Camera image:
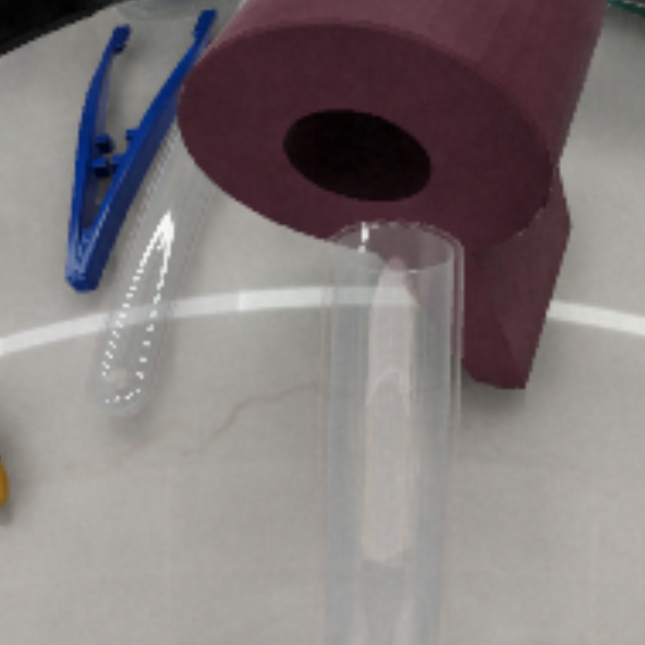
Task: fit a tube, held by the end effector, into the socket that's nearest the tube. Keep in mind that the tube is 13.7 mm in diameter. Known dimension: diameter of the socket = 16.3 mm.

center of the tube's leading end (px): (394, 248)
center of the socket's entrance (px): (356, 158)
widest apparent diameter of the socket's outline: 152 px
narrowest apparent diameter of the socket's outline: 86 px
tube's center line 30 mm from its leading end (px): (385, 523)
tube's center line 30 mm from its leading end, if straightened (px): (303, 507)
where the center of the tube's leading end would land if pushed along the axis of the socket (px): (425, 173)
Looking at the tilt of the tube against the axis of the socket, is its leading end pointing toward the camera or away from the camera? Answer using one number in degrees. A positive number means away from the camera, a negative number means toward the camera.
-6
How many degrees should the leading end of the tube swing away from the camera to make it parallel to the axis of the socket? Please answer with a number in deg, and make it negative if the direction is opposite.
6
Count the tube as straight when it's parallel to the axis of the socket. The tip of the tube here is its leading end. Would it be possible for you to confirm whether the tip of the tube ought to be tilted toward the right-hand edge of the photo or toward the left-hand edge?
It ought to be tilted toward the right-hand edge.
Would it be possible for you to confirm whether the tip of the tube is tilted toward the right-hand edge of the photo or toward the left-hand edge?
It is tilted toward the left-hand edge.
